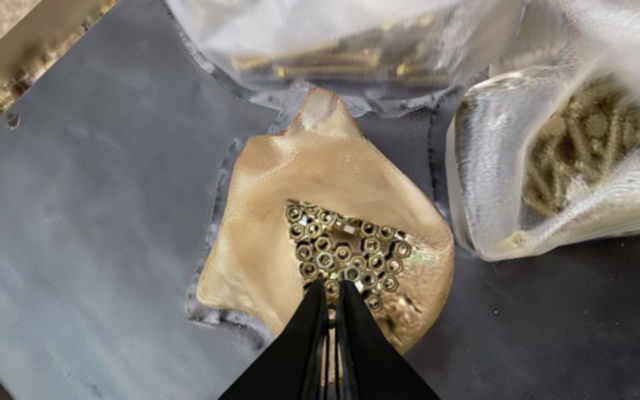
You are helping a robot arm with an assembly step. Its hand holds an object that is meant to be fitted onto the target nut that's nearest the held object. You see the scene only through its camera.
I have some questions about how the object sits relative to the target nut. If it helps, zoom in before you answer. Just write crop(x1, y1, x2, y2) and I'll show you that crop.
crop(270, 270, 370, 370)
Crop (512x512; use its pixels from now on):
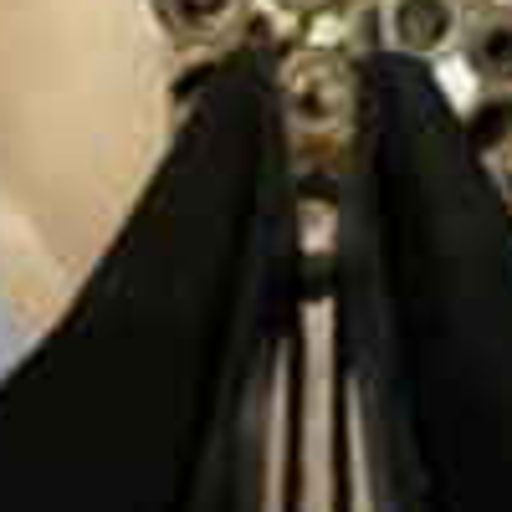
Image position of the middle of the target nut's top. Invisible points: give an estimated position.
(317, 94)
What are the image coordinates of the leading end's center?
(312, 219)
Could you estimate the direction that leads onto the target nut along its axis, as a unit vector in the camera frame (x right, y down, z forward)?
[0.05, 0.13, 0.99]
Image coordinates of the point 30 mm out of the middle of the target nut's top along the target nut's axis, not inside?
(314, 169)
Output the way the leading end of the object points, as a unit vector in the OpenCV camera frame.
[0.04, 0.04, 1.00]
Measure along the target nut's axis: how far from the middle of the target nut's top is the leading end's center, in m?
Can't tell exactly when looking along the axis: about 0.022 to 0.037 m. A side view would help.
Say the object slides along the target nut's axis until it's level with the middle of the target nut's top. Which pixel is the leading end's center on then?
(316, 120)
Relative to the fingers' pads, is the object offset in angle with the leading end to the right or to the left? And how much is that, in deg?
0 degrees
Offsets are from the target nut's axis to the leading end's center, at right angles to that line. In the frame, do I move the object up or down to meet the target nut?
up
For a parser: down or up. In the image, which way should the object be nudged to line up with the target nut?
up
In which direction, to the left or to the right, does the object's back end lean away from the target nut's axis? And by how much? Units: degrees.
Unclear from this view: somewhere between 18 degrees left and 11 degrees right. A closer look or another angle would help.
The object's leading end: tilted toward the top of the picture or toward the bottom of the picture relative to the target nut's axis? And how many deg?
Can't tell exactly from this view: probably between 29 degrees up and 0 degrees. A closer look or another angle would help.
